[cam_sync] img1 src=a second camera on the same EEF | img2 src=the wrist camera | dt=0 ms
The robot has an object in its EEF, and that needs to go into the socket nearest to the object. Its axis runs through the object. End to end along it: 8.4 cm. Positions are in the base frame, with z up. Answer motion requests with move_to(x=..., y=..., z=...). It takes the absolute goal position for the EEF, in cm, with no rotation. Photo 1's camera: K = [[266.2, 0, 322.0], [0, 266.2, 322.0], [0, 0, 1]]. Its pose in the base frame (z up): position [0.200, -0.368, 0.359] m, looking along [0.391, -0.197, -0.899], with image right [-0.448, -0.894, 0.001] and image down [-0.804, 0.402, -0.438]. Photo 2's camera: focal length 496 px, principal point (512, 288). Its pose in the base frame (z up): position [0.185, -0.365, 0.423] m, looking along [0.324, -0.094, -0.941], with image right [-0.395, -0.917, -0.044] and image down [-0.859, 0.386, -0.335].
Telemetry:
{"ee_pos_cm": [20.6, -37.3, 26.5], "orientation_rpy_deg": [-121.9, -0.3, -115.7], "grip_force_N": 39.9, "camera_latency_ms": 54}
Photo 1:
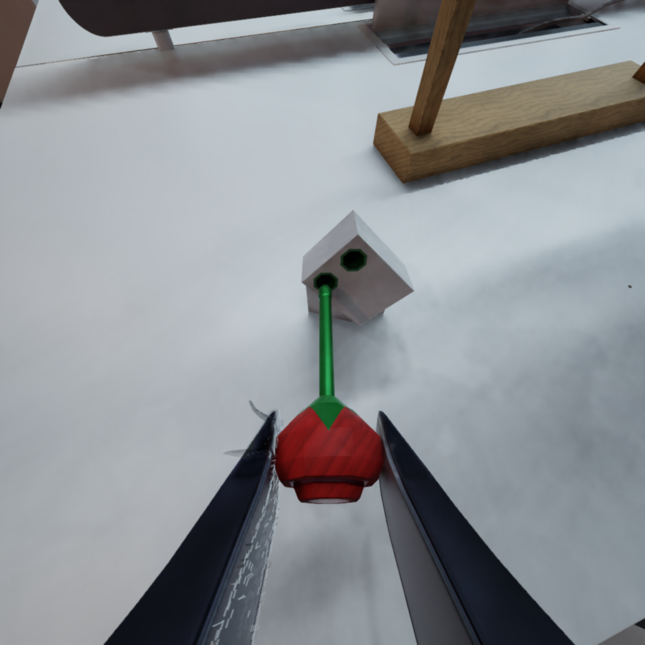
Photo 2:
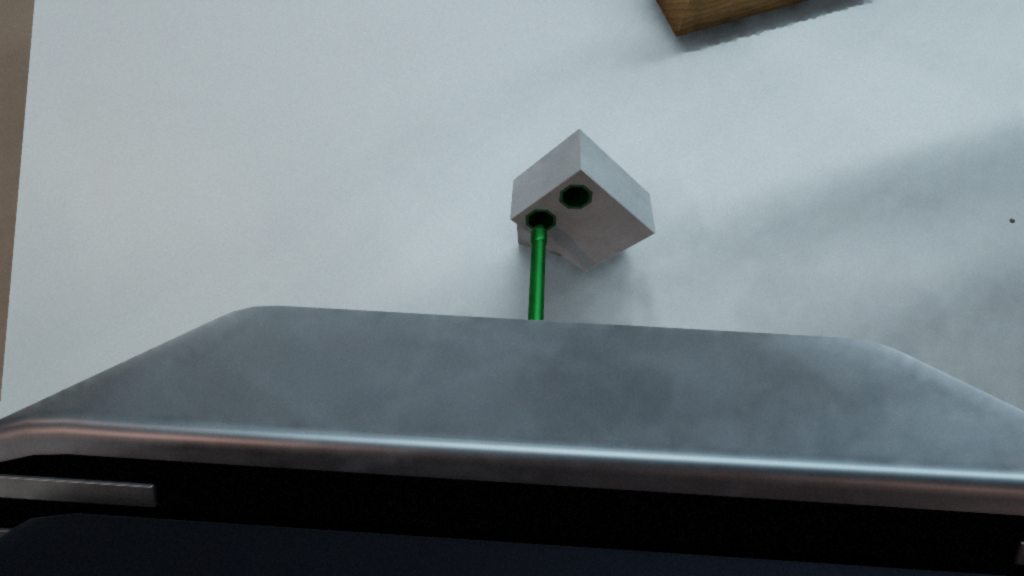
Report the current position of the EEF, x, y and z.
[20.6, -37.3, 26.5]
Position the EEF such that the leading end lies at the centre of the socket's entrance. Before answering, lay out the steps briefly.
Now at [20.6, -37.3, 26.5]
Move by [0.3, -0.2, -0.3]
x: 20.6 + 0.3 = 20.9
y: -37.3 - 0.2 = -37.5
z: 26.5 - 0.3 = 26.2
=> move_to(x=20.9, y=-37.5, z=26.2)
